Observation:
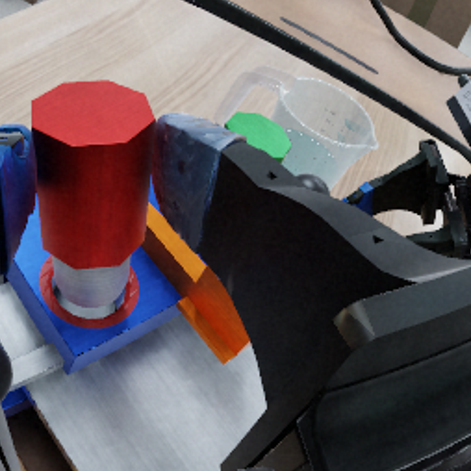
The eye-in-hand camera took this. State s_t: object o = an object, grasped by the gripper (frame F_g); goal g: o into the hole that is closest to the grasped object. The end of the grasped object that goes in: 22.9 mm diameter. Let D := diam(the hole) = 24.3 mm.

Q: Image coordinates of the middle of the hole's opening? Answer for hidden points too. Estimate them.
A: (89, 283)

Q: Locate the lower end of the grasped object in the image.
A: (91, 282)

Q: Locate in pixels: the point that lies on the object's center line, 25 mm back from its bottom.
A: (91, 227)

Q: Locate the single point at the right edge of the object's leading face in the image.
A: (124, 289)

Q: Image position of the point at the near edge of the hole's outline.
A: (78, 316)

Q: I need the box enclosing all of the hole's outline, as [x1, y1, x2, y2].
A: [50, 251, 128, 318]

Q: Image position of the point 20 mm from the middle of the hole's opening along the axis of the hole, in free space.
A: (102, 248)

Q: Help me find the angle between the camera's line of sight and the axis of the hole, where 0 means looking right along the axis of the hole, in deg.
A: 33

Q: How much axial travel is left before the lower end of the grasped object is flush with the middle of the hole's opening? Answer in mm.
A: 5.0 mm

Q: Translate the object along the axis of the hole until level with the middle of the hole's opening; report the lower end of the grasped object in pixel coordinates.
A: (88, 290)

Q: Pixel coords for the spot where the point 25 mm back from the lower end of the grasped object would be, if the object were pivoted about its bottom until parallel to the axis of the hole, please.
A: (107, 235)

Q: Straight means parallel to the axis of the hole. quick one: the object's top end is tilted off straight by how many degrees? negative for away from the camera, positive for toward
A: -3°

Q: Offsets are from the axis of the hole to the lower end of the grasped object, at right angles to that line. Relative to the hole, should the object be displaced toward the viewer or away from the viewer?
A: Away from the viewer

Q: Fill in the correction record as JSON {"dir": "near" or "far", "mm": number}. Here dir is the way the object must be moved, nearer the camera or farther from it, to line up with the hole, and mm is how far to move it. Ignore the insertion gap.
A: {"dir": "far", "mm": 2.6}

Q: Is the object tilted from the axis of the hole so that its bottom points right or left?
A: right

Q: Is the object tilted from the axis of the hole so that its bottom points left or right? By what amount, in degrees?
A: 12° right

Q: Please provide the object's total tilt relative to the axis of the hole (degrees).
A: 12
